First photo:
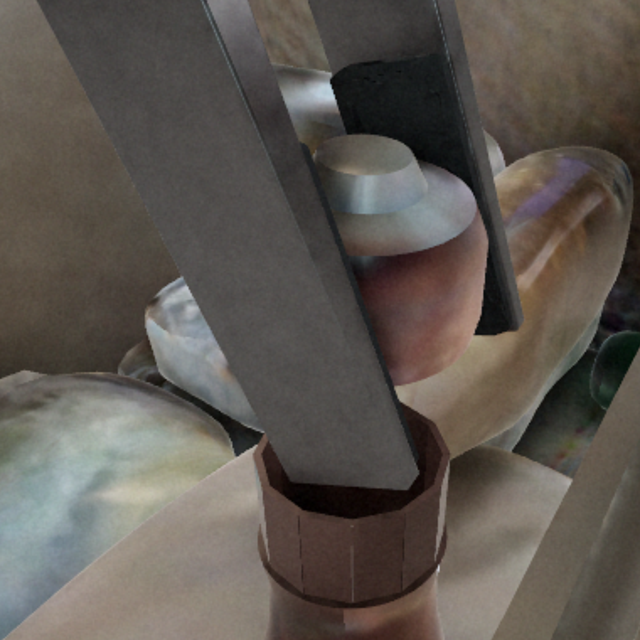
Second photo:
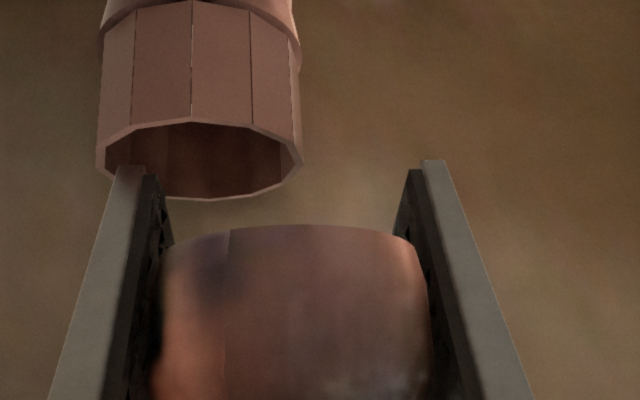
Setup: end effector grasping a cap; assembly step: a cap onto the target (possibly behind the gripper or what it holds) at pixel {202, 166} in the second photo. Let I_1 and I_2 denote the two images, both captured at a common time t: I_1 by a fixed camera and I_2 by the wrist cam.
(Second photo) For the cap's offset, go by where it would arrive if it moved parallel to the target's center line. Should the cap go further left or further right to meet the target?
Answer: left

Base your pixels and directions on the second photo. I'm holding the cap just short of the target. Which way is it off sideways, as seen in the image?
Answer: Right.

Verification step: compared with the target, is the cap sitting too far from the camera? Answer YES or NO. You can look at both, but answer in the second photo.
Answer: NO
